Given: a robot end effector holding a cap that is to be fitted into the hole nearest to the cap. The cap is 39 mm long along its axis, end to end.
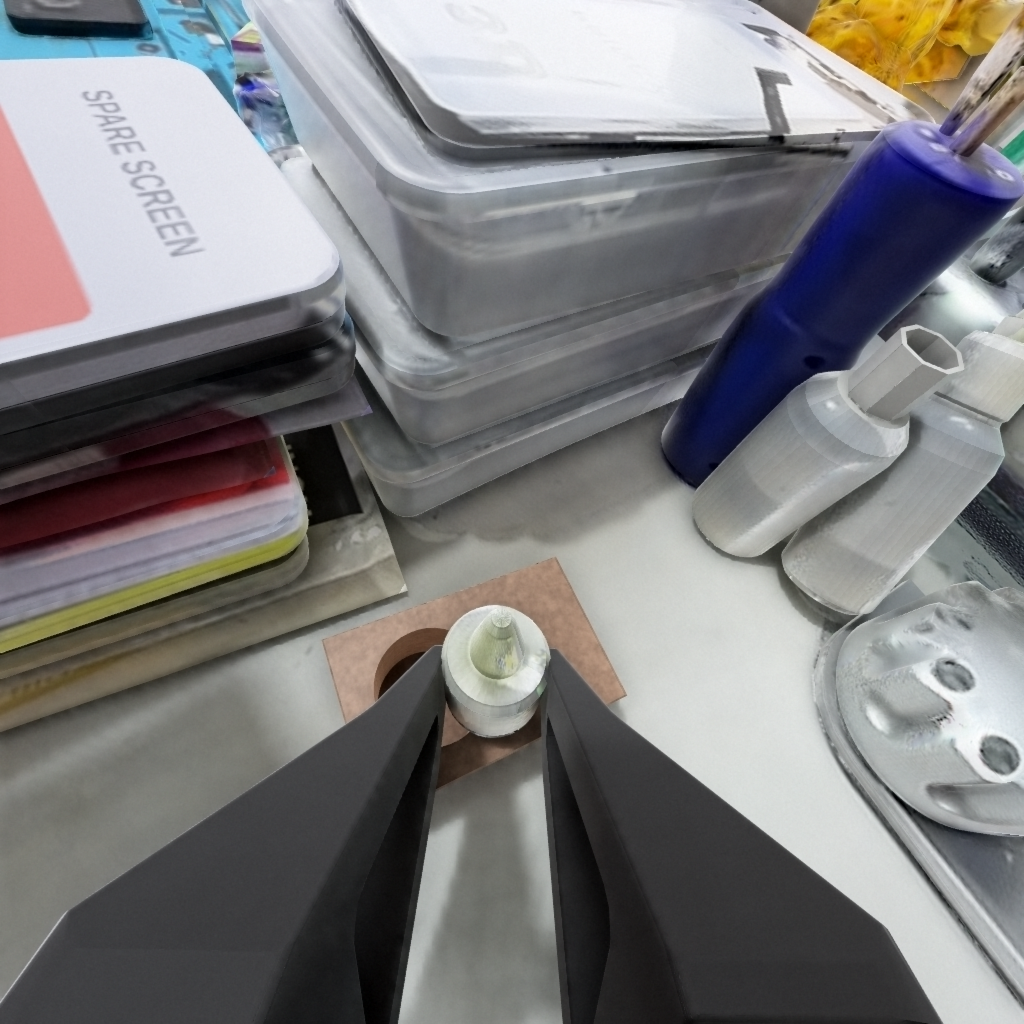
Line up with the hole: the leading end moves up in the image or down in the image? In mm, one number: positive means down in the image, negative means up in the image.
-1.3
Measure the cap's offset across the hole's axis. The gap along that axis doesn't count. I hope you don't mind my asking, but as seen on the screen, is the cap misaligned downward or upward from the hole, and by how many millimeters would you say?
Downward, 1.3 mm
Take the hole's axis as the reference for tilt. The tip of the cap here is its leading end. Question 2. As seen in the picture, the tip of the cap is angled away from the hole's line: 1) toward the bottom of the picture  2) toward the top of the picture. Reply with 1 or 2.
1
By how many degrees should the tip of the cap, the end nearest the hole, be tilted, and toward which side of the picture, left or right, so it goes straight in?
8° to the left
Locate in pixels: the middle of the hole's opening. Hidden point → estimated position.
(432, 684)
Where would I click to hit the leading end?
(491, 686)
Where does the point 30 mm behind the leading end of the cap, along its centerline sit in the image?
(495, 635)
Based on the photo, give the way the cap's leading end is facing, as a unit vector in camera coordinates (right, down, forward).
[-0.06, 0.59, 0.80]
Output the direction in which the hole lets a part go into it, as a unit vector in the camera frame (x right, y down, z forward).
[-0.19, 0.49, 0.85]
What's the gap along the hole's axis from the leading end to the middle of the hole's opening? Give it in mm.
Can't tell exactly from nearly end-on: roughly 2 to 16 mm. A look from the side would settle it.
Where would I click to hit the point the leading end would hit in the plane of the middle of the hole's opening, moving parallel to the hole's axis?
(487, 692)
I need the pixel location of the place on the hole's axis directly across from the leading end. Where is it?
(433, 678)
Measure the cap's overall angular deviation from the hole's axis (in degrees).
10 degrees
